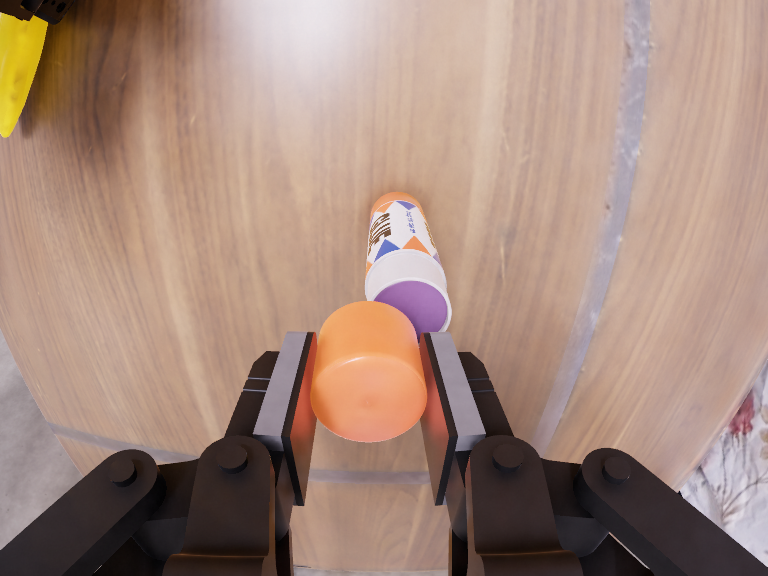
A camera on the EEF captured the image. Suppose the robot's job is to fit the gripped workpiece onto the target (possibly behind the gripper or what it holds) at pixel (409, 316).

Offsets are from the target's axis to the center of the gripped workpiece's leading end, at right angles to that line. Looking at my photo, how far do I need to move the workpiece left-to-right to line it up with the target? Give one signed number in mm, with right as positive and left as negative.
+12.0 mm
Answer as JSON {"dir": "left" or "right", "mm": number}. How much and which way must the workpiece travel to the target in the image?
{"dir": "right", "mm": 12.0}
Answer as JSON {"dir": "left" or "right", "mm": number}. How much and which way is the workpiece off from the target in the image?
{"dir": "left", "mm": 12.0}
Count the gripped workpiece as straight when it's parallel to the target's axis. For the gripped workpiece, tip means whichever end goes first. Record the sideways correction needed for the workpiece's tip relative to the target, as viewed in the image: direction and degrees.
Right, 2°
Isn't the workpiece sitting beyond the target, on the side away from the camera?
Yes
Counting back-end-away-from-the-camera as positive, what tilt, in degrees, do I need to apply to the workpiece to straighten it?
4 degrees
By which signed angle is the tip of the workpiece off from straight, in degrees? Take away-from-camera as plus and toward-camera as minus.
+4°
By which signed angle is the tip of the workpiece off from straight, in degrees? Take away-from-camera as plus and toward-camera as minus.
+4°
